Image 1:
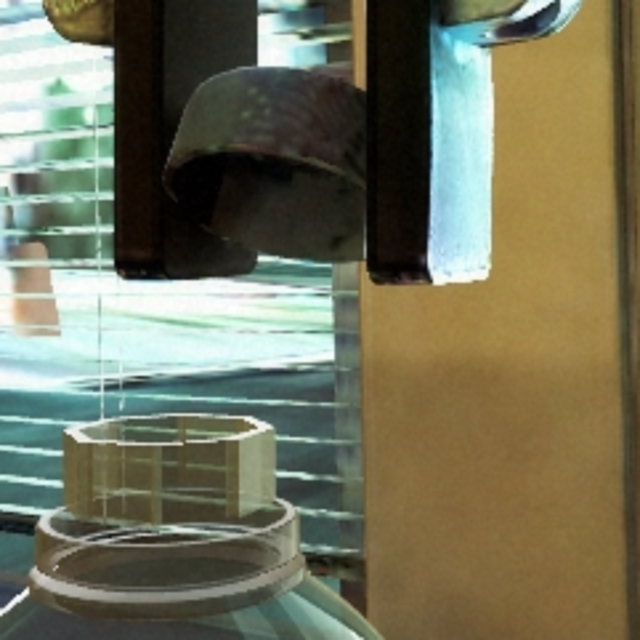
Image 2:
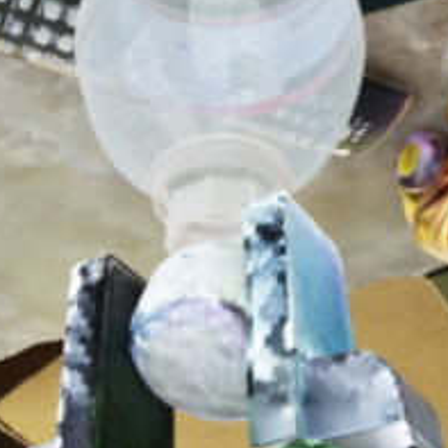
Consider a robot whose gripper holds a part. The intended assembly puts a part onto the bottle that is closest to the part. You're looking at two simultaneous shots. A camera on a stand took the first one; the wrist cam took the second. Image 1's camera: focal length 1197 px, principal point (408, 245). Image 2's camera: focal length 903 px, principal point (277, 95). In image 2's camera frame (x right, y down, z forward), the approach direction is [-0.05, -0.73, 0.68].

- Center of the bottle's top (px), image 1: (169, 428)
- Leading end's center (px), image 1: (282, 210)
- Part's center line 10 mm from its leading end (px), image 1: (302, 132)
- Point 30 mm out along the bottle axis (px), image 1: (168, 136)
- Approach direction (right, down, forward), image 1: [0.00, 1.00, 0.00]
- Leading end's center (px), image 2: (227, 314)
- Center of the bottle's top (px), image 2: (222, 242)
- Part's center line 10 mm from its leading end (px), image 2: (212, 354)
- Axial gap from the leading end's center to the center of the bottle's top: 23 mm
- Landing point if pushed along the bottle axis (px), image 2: (226, 200)
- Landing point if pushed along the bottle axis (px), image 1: (283, 416)
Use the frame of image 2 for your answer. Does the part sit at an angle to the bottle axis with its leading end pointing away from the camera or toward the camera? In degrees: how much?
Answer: Away, 24.3°
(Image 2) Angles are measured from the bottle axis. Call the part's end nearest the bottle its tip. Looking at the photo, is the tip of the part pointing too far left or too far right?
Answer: It's pointing too far right.
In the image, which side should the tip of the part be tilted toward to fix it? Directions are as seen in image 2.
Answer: Left
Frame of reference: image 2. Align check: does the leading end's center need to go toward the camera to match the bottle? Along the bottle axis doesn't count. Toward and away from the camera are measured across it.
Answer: No
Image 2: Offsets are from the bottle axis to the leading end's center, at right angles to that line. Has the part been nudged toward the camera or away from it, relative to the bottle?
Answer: Toward it
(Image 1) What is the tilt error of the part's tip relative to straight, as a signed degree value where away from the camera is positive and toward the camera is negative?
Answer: -23.7°
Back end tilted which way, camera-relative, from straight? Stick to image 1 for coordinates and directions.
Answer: Away from the camera.
